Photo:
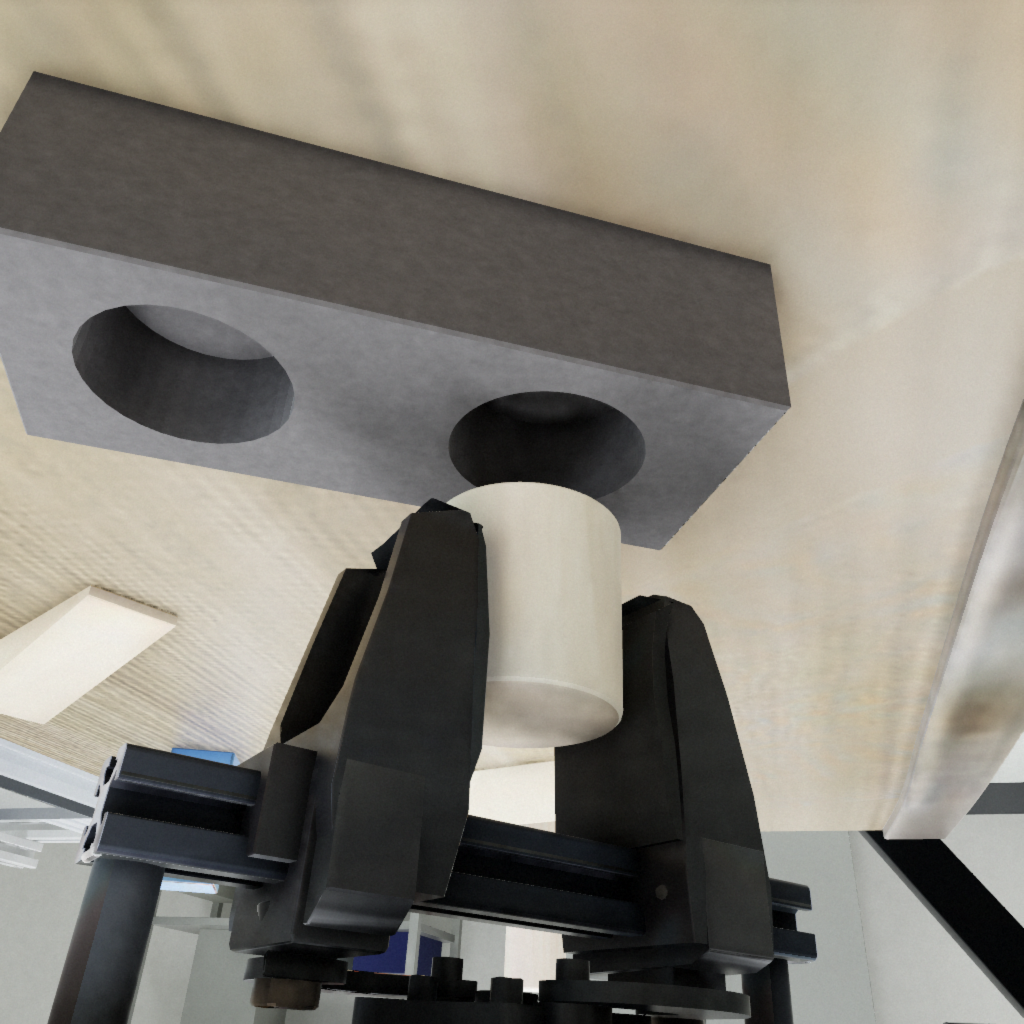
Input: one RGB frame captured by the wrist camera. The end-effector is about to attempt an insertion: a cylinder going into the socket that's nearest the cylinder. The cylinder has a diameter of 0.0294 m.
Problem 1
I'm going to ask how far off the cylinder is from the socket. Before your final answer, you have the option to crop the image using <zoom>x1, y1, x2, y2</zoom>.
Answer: <zoom>310, 340, 770, 800</zoom>
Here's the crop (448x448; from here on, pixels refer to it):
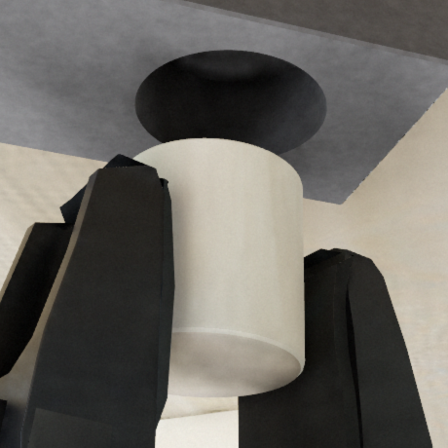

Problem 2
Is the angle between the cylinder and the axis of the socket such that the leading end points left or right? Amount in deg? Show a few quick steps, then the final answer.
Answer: Leading end at (210, 187)
30 mm back along its center line: (201, 368)
If it were straight, that would be at (202, 369)
The difference has a component of 1.1 px left
At about 7.01 px/mm, that's 1.1 / 7.01 = 0.2 mm
Its rear end leans asin(0.2 / 30) = 0° that way
=> 0°

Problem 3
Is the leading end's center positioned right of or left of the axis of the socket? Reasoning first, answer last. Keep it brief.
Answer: Leading end at (210, 187), socket at (230, 110)
Gap along the axis ≈ 14.0 mm
Pushed straight in, it lands at (214, 115)
Its miss has a component of 16.1 px left
Scale that way ≈ 5.94 px/mm
Offset = 16.1 / 5.94 = 2.7 mm
=> left

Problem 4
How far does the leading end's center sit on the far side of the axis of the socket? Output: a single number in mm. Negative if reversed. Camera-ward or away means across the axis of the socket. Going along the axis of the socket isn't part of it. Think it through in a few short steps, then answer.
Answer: Leading end at (210, 187), socket at (230, 110)
Gap along the axis ≈ 14.0 mm
Pushed straight in, it lands at (214, 115)
Its miss has a component of 5.1 px farther from the camera
Scale that way ≈ 3.4 px/mm
Offset = 5.1 / 3.4 = 1.5 mm
=> 1.5
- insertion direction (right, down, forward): [0.05, -0.85, 0.52]
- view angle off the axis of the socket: 55°
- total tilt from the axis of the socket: 1°
